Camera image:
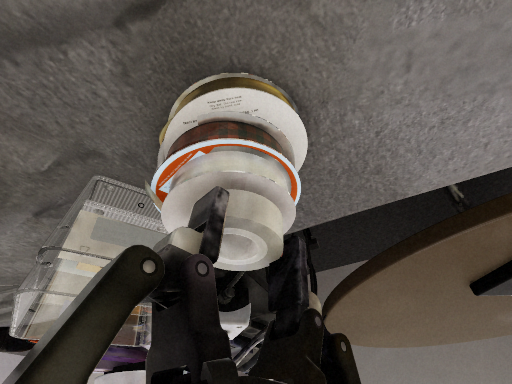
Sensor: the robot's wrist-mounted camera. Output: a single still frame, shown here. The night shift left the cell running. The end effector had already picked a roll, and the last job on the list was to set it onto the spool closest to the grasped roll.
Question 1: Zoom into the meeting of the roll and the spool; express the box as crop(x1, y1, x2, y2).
crop(90, 20, 400, 330)
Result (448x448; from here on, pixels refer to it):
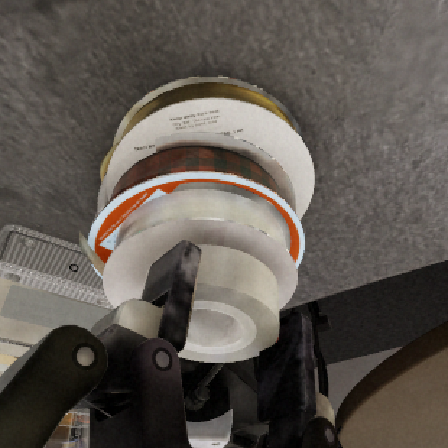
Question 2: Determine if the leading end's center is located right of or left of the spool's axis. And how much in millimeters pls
Right, 4.4 mm
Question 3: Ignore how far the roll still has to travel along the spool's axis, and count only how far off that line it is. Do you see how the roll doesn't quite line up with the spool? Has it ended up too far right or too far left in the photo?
It's ended up too far right.
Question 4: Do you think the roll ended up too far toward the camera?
Yes
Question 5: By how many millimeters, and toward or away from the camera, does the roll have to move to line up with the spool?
8.3 mm away from the camera.
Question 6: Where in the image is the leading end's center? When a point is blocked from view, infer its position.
(213, 289)
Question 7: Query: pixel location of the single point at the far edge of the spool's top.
(204, 336)
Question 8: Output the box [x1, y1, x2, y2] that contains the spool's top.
[103, 220, 297, 335]
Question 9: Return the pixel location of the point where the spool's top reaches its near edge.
(199, 219)
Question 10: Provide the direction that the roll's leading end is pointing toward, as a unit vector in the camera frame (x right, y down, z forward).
[0.06, -0.73, 0.68]
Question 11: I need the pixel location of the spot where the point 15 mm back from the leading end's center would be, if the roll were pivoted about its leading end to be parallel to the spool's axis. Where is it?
(214, 322)
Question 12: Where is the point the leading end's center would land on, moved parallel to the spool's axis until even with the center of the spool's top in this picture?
(212, 276)
